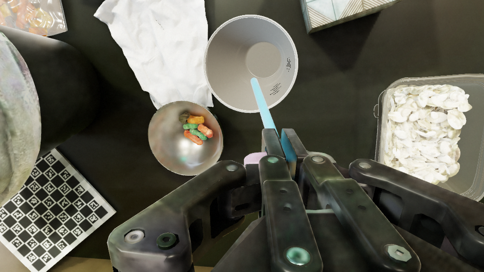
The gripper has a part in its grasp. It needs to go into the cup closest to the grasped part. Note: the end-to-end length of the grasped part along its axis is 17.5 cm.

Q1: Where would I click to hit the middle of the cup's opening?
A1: [249, 65]

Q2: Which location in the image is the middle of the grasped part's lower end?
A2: [253, 80]

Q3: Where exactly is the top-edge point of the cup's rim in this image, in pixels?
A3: [249, 16]

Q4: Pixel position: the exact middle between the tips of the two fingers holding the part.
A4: [276, 143]

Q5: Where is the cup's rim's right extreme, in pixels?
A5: [295, 66]

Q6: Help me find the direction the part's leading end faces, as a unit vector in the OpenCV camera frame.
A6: [-0.06, -0.45, 0.89]

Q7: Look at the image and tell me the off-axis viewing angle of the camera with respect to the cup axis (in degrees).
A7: 8

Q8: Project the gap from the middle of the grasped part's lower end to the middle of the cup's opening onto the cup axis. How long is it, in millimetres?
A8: Hard to tell from nearly end-on: roughly 0 to 8 mm. A look from the side would help.

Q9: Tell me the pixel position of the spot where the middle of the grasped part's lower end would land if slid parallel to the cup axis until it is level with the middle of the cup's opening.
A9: [254, 80]

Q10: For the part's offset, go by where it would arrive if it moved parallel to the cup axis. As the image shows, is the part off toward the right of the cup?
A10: Yes

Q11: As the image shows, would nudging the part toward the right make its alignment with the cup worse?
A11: Yes

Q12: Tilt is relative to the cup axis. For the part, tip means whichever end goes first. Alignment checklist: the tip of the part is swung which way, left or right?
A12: left

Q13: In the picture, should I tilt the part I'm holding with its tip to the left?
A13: No

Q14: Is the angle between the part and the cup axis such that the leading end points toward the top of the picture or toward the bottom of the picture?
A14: up

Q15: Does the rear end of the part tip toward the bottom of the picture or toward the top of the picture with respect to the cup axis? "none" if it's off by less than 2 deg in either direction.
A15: down

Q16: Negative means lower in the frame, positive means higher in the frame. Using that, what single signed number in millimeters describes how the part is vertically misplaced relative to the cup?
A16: -14.5 mm

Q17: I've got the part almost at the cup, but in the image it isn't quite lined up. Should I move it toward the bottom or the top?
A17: top
